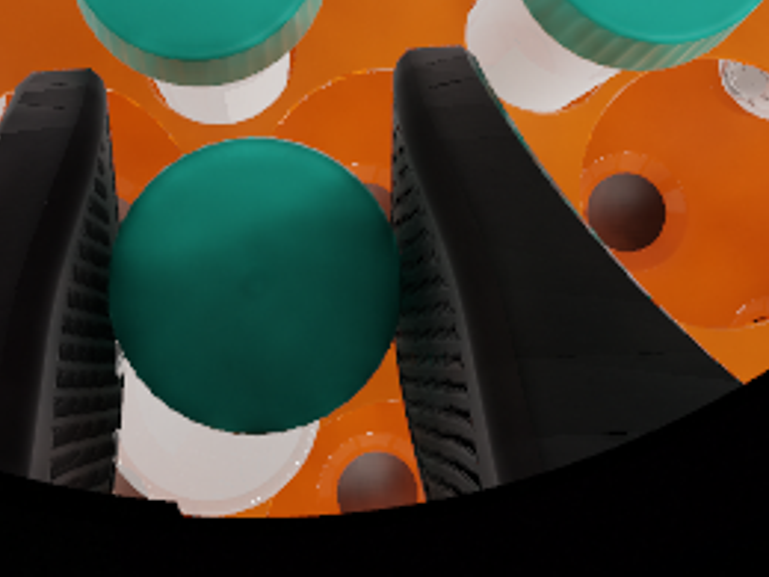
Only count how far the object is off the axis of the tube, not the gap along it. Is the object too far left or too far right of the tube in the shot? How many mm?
Right, 3 mm
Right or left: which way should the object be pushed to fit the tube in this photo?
It should be pushed to the left.
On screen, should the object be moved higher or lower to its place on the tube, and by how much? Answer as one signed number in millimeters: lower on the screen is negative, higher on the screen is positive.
-9 mm
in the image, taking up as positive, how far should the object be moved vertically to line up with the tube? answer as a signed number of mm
-9 mm
